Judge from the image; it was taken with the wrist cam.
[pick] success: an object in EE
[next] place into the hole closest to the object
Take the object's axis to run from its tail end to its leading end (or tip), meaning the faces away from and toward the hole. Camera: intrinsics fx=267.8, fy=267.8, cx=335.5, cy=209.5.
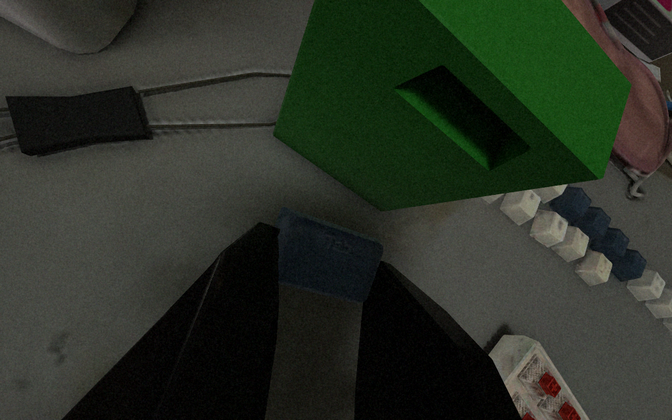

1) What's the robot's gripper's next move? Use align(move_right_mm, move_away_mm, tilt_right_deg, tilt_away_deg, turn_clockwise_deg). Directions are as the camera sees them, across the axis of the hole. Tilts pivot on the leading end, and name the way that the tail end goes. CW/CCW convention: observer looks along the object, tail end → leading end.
align(13.5, -14.9, -9, -14, 0)
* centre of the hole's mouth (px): [464, 121]
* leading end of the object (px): [338, 226]
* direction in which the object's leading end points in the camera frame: [0.33, -0.94, 0.02]
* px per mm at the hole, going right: 5.0
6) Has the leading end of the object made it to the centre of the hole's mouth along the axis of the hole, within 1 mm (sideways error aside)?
no
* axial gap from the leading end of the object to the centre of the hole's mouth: 28.8 mm
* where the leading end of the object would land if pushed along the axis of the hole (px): [391, 133]
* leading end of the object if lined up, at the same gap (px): [404, 243]
